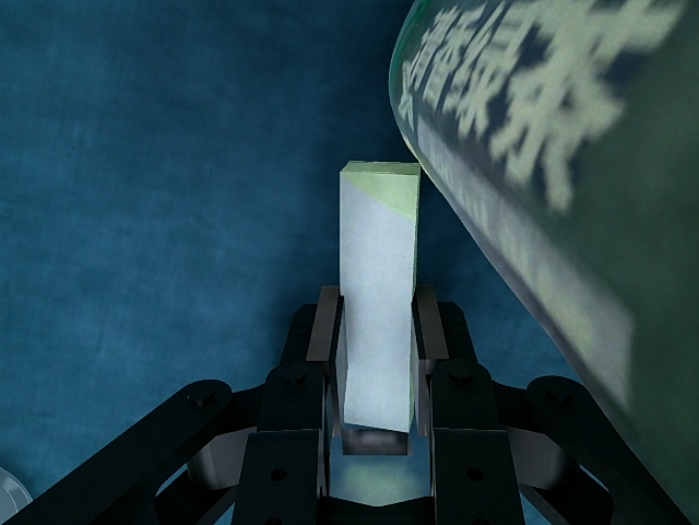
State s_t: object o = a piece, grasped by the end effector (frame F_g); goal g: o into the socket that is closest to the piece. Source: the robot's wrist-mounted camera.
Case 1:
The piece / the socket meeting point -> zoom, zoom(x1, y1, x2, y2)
zoom(160, 105, 580, 525)
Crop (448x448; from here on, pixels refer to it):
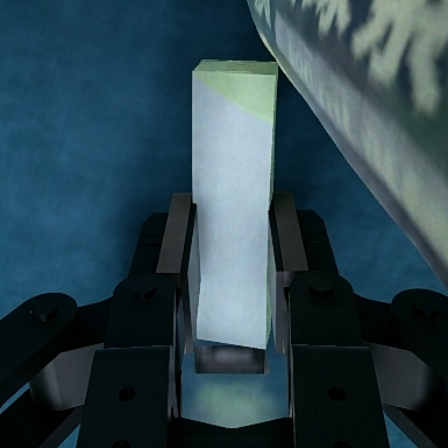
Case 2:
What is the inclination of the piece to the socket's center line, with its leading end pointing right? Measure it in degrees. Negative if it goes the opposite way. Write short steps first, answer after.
Leading end at (234, 334)
50 mm back along its center line: (235, 166)
If it were straight, that would be at (236, 167)
The difference has a component of 0.8 px left
At about 4.04 px/mm, that's 0.8 / 4.04 = 0.2 mm
Its back end leans asin(0.2 / 50) = 0° that way
Answer: 0
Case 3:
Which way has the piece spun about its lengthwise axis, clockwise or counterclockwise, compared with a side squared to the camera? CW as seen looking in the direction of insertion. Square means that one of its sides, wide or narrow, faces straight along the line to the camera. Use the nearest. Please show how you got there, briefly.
Across its leading end, its midline runs from (200, 329) to (268, 340)
Square to the camera, that would run from (199, 333) to (269, 335)
So it's rolled about 13° clockwise
Answer: Clockwise
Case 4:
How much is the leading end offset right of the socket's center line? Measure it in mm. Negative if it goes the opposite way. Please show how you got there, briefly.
Leading end at (234, 334), socket at (230, 359)
Gap along the axis ≈ 12.7 mm
Pushed straight in, it lands at (233, 371)
Its miss has a component of 3.1 px right
Scale that way ≈ 3.45 px/mm
Offset = 3.1 / 3.45 = 0.9 mm
Answer: 0.9
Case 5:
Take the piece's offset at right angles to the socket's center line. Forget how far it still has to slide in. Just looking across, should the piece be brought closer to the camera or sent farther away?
farther away
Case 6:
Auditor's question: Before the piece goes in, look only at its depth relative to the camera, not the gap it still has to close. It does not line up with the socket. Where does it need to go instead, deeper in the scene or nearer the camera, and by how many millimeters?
Deeper in the scene, 5.1 mm
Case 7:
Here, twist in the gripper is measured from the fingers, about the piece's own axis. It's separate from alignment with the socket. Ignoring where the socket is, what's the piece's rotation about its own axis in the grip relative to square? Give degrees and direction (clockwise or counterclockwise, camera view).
13° clockwise
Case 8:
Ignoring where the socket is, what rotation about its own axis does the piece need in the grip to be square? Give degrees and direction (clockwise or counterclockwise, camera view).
13° counterclockwise
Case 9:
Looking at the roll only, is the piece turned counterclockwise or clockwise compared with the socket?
Clockwise
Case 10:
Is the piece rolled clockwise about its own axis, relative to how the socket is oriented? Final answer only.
Yes
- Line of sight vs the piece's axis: 53°
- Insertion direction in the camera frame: [0.01, 0.93, 0.37]
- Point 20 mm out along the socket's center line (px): (231, 301)
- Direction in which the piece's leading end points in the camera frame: [0.01, 0.93, 0.36]
